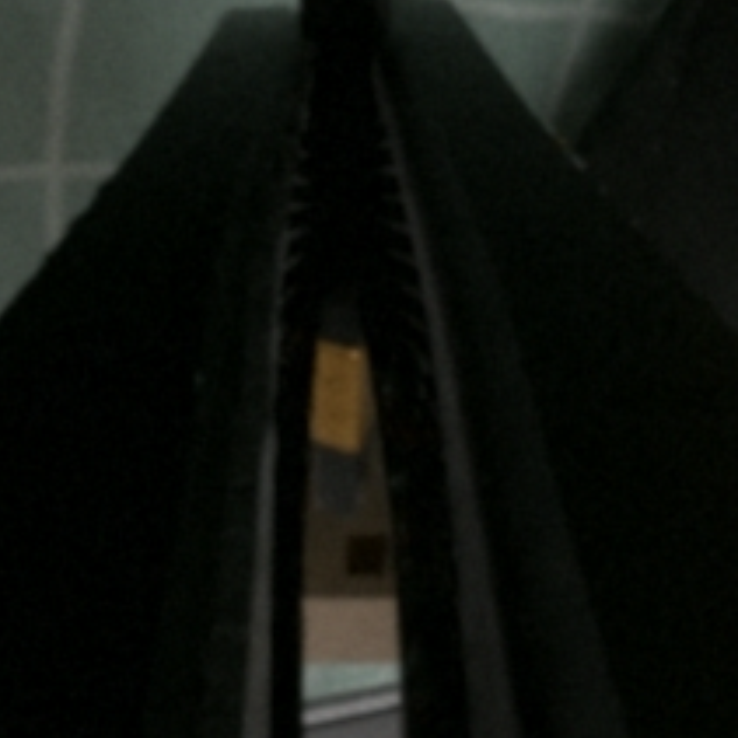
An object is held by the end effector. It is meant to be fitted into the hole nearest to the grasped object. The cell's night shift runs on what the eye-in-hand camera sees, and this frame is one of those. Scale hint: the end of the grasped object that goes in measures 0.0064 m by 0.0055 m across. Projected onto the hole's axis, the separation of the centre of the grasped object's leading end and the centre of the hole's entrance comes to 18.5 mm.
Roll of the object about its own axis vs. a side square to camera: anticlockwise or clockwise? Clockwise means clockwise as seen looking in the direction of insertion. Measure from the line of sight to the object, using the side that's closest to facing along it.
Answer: Clockwise
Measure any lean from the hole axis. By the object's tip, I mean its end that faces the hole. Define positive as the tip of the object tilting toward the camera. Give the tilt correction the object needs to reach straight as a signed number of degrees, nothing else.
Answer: 1.7
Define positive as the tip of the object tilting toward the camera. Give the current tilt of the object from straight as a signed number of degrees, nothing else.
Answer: -1.7
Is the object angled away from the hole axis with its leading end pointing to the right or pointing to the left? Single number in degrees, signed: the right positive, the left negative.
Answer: 0.2
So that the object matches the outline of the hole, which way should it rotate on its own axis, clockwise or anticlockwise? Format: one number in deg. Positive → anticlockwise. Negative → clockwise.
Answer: 20.6
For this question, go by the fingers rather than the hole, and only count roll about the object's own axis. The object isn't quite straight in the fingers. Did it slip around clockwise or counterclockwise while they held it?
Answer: It slipped around clockwise, 21.7 degrees.
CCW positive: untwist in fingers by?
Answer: +21.7°
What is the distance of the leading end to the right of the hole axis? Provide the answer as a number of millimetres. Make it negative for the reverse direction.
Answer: -3.8
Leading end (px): (343, 496)
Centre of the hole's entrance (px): (367, 556)
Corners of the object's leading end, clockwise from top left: (332, 471), (370, 483), (354, 523), (315, 510)
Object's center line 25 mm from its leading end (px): (344, 388)
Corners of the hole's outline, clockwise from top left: (345, 534), (388, 533), (390, 578), (345, 578)
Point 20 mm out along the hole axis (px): (372, 492)
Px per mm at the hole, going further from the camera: 5.8
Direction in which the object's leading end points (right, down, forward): [0.01, 0.69, 0.73]
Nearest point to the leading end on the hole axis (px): (372, 498)
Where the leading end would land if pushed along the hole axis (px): (342, 554)
